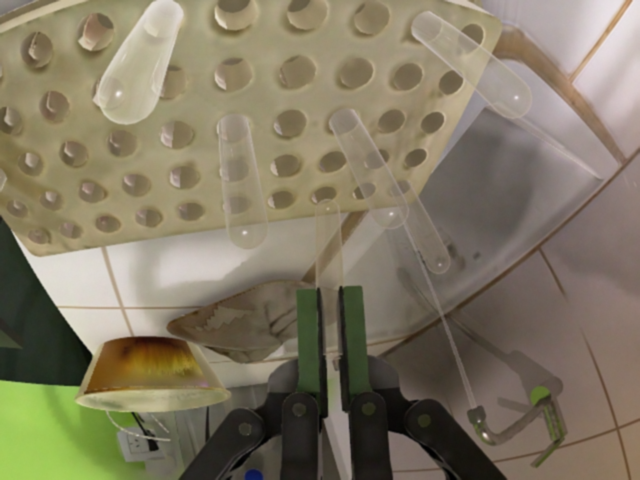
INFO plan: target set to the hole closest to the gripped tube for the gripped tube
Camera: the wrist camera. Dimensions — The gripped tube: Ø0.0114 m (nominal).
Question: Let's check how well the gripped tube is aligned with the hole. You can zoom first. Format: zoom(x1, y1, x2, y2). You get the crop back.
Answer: zoom(290, 180, 400, 290)
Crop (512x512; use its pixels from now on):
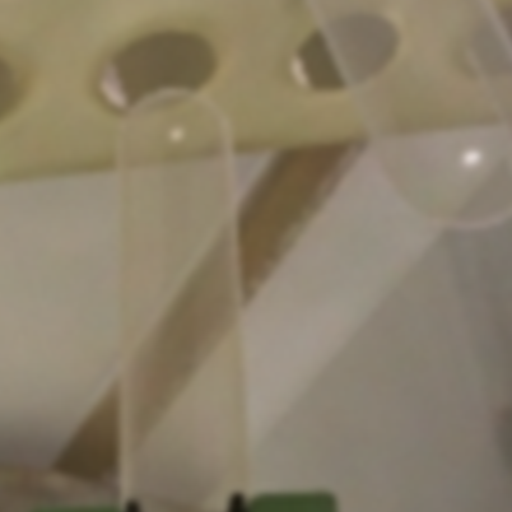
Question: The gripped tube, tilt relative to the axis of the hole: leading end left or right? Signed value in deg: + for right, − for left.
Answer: 14
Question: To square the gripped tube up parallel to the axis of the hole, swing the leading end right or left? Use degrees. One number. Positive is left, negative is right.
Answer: 14
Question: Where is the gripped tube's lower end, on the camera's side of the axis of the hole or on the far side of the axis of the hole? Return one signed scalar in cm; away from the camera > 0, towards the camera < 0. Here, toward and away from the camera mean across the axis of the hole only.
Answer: 0.03
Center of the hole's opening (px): (159, 71)
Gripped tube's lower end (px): (173, 100)
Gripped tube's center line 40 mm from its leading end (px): (185, 461)
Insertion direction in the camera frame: [-0.25, -0.81, 0.52]
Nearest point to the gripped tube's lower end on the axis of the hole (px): (170, 99)
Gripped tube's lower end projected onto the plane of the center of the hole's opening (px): (163, 72)
